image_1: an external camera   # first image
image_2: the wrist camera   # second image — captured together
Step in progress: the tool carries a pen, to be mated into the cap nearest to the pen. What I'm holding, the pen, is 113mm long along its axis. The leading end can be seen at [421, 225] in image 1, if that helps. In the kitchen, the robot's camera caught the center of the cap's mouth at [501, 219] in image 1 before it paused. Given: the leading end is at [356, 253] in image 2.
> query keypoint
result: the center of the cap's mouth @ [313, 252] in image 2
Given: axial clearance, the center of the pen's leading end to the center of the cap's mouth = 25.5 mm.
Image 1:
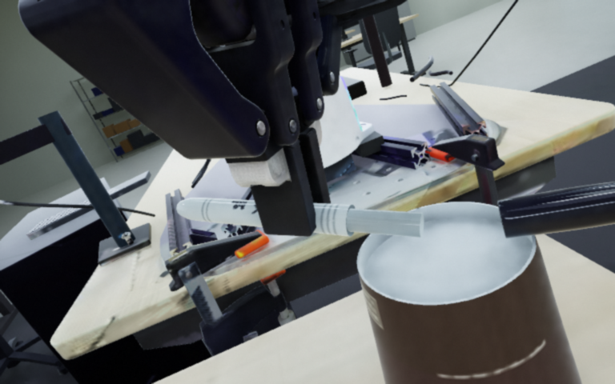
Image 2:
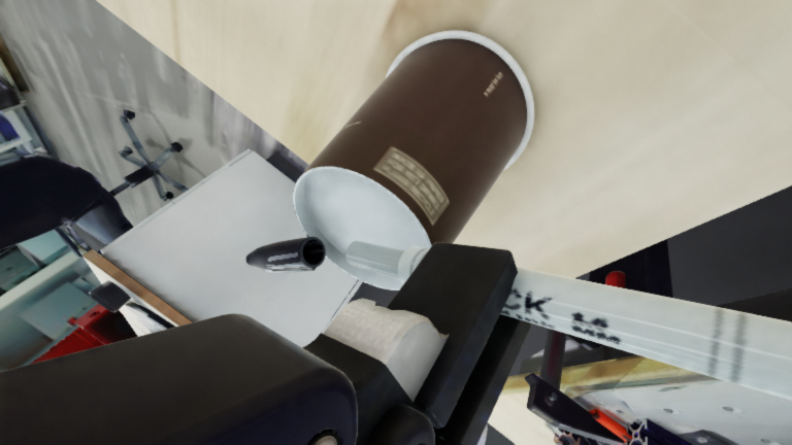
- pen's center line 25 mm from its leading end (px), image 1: [355, 220]
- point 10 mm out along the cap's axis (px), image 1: [469, 224]
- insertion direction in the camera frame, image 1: [0.89, -0.19, -0.42]
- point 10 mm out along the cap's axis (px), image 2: [329, 250]
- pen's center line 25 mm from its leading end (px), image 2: [407, 265]
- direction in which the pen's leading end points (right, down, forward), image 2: [-0.71, -0.09, 0.70]
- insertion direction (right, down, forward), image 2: [-0.76, 0.13, 0.63]
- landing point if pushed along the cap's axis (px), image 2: [312, 257]
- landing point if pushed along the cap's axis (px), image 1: [499, 212]

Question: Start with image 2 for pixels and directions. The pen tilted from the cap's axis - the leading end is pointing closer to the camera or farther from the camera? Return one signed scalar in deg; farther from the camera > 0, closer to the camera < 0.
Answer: 5

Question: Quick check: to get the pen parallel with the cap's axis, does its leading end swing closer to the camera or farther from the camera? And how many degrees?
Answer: 5 degrees closer

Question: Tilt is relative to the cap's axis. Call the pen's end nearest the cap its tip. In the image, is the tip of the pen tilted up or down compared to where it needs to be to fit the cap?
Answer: up

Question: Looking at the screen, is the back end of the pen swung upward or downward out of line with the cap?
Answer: downward
